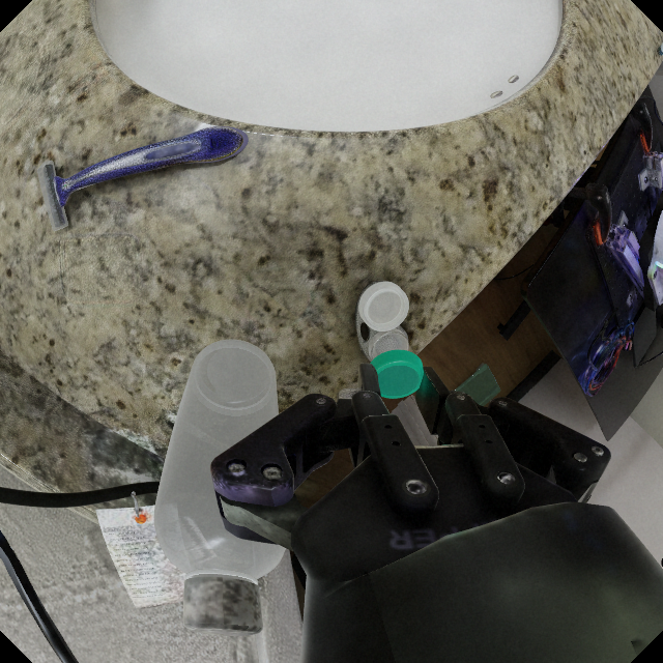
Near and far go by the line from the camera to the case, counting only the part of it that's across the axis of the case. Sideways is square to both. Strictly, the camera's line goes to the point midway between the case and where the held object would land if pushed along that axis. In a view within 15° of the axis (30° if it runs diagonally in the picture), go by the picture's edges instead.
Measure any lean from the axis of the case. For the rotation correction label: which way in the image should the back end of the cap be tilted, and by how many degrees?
Right, 17.0°
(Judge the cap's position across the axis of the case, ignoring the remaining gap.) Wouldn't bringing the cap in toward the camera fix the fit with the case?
No
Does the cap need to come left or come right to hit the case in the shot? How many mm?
Right, 4 mm
